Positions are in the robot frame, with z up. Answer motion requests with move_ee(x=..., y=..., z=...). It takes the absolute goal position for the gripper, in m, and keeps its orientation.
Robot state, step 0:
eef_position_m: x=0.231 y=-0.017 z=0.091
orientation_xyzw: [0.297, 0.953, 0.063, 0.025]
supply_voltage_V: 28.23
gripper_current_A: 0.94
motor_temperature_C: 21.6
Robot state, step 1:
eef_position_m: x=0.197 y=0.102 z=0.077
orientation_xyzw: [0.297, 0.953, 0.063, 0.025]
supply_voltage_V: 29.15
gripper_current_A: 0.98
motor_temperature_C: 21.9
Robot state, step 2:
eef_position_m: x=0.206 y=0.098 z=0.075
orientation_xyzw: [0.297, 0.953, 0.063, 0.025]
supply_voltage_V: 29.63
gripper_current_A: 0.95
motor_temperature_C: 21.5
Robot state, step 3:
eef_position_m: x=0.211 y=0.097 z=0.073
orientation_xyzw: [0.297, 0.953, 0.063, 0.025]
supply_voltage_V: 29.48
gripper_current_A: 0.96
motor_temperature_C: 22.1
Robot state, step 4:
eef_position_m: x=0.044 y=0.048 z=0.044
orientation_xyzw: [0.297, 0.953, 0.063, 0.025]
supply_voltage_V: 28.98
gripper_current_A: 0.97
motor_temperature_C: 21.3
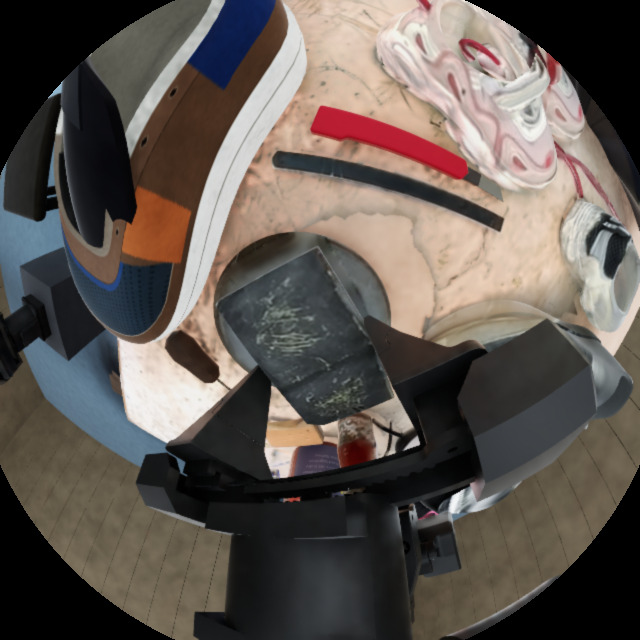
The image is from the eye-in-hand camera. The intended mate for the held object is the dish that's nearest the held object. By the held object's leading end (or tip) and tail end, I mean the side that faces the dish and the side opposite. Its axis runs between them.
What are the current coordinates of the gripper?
x=0.044 y=0.048 z=0.044
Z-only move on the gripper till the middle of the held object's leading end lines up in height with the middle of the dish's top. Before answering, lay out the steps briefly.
Now at x=0.044 y=0.048 z=0.044
Move by x=0.000 y=0.000 z=-0.031
x: 0.044 + 0.000 = 0.044
y: 0.048 + 0.000 = 0.048
z: 0.044 - 0.031 = 0.013
Final answer: move_ee(x=0.044, y=0.048, z=0.013)
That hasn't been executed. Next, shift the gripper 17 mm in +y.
move_ee(x=0.044, y=0.065, z=0.044)
